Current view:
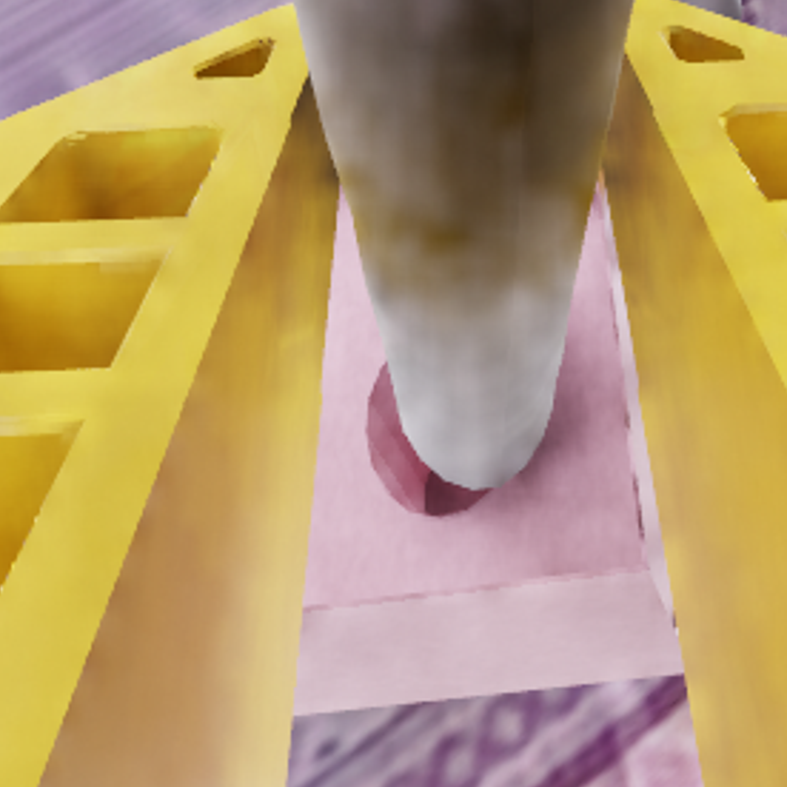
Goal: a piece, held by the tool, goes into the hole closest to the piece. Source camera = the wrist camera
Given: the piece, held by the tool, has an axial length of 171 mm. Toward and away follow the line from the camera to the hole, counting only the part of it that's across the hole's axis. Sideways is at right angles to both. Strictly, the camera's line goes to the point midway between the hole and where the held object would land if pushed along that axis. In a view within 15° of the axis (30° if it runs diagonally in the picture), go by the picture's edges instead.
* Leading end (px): [474, 384]
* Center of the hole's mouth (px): [443, 409]
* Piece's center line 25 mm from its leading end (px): [473, 337]
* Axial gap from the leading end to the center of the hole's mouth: 5.8 mm
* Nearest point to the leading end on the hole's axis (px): [432, 390]
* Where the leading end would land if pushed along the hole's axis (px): [485, 404]
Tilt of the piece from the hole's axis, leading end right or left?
Left
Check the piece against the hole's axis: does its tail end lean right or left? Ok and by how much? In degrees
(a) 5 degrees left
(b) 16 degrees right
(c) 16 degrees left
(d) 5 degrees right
d
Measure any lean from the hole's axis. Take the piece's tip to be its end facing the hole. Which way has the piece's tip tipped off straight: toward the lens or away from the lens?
Away from the lens, by 19°.
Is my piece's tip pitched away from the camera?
Yes.
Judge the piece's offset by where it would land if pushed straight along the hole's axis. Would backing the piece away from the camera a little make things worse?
No
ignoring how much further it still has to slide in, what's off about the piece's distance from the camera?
it's too close
